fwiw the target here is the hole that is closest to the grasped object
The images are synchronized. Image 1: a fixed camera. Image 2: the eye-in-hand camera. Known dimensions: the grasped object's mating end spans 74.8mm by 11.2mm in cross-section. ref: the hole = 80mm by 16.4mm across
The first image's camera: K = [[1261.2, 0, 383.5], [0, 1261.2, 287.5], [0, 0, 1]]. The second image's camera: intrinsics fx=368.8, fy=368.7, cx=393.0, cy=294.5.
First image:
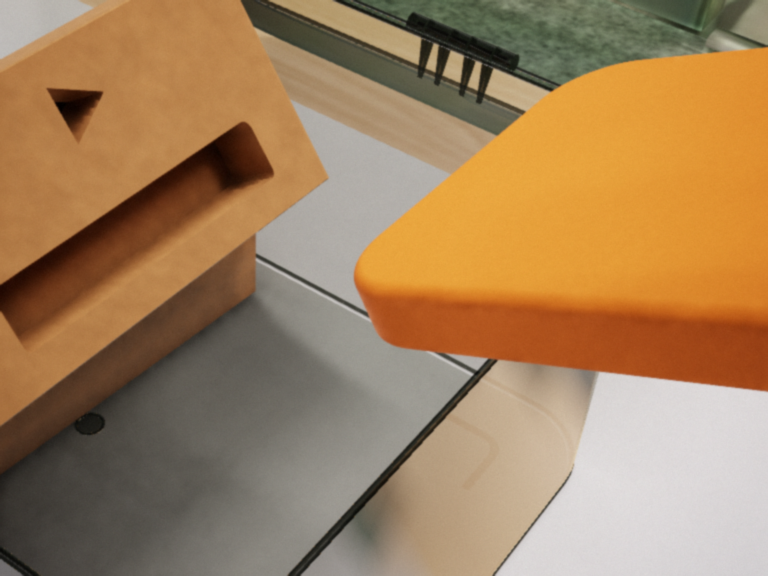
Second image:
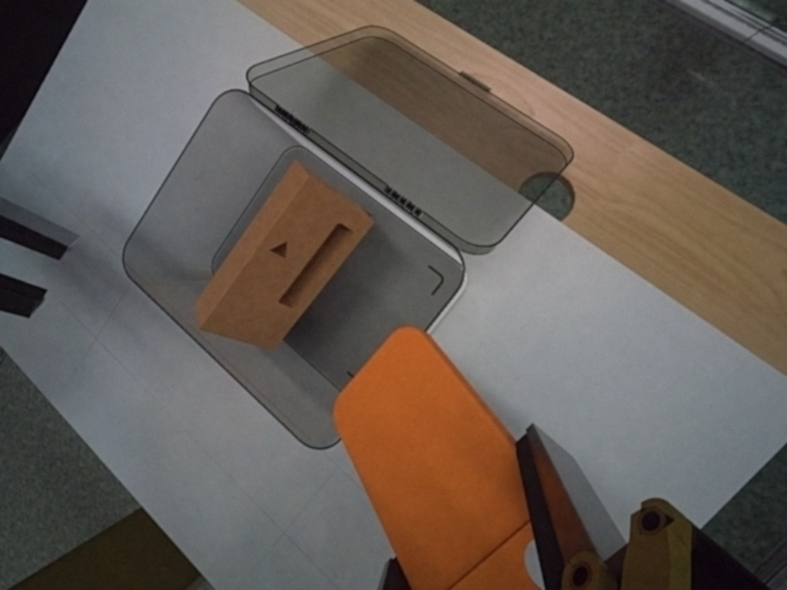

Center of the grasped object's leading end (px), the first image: (470, 191)
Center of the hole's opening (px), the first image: (144, 228)
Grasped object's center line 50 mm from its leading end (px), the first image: (731, 189)
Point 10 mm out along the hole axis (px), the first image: (167, 226)
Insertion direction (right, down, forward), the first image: [-0.66, 0.02, 0.75]
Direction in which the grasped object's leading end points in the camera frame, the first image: [-0.69, -0.05, 0.73]
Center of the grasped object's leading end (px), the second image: (370, 364)
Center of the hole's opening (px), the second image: (315, 267)
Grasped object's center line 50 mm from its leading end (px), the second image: (416, 438)
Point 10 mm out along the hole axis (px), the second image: (319, 274)
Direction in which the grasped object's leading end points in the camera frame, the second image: [-0.49, -0.60, 0.63]
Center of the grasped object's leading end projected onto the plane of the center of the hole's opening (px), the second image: (316, 267)
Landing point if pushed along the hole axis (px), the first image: (146, 228)

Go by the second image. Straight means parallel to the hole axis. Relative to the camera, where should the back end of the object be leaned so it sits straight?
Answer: Toward the camera

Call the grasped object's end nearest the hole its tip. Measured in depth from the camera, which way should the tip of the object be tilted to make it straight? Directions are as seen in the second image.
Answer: Away from the camera

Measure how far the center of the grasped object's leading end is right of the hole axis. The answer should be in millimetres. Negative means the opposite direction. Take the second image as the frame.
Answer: +0.4

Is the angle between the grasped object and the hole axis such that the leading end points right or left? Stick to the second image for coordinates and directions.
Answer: Left
